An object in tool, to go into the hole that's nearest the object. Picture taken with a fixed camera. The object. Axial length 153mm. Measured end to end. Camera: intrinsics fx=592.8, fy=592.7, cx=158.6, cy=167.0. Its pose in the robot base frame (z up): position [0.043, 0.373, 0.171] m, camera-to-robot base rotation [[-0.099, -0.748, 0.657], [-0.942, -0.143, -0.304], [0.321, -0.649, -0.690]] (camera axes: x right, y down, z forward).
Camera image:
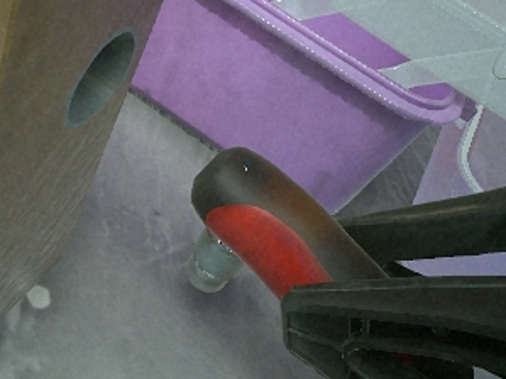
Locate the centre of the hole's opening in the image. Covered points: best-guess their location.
[103, 79]
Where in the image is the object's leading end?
[207, 163]
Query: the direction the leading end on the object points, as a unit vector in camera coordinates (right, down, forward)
[-0.71, -0.70, 0.04]
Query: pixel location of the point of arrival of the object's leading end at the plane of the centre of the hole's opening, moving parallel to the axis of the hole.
[99, 87]
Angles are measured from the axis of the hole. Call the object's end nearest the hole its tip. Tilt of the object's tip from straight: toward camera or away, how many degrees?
Toward, 7°
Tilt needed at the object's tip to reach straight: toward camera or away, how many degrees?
Away, 7°
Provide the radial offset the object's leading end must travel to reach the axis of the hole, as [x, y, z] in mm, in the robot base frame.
[0.1, -0.1, 2.5]
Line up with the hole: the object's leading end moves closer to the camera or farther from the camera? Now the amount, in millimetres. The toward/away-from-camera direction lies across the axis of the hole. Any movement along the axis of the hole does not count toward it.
1.5 mm closer
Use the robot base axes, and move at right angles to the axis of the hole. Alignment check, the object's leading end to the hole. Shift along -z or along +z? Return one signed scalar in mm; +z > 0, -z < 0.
2.5
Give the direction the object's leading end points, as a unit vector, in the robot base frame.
[0.62, 0.76, 0.20]
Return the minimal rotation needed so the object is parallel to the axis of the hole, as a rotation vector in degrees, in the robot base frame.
[-9, 7, 1]
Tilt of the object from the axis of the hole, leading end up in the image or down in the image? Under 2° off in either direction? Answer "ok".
Up
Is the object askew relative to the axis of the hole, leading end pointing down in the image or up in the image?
Up
